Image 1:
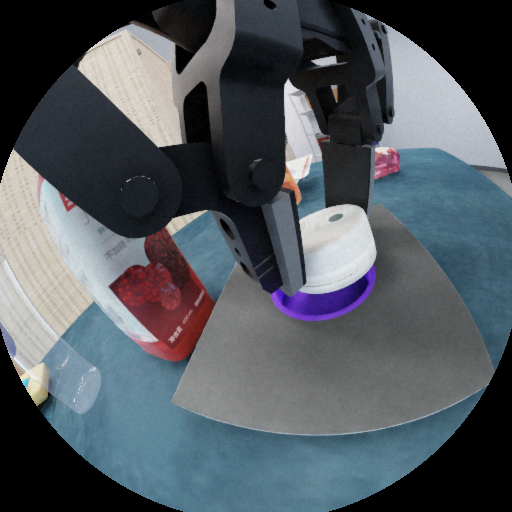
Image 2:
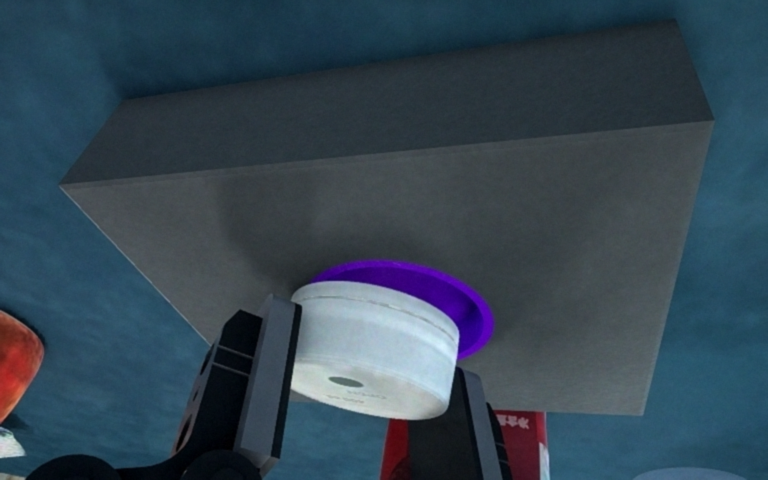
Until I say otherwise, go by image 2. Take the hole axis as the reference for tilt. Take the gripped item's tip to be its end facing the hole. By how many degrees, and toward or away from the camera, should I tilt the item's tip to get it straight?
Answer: 10 degrees, away from the camera.
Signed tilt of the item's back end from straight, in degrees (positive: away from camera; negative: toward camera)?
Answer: +10°
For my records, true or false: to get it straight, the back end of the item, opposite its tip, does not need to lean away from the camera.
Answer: True
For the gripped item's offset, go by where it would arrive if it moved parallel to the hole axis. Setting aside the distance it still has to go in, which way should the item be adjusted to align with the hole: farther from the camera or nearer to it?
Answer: Farther
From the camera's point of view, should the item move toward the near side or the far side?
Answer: Toward the far side.
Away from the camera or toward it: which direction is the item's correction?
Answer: Away from the camera.
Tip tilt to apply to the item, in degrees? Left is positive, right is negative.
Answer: +3°
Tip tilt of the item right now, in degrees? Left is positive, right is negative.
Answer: -3°
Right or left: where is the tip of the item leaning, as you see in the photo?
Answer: right
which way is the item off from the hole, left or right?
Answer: left
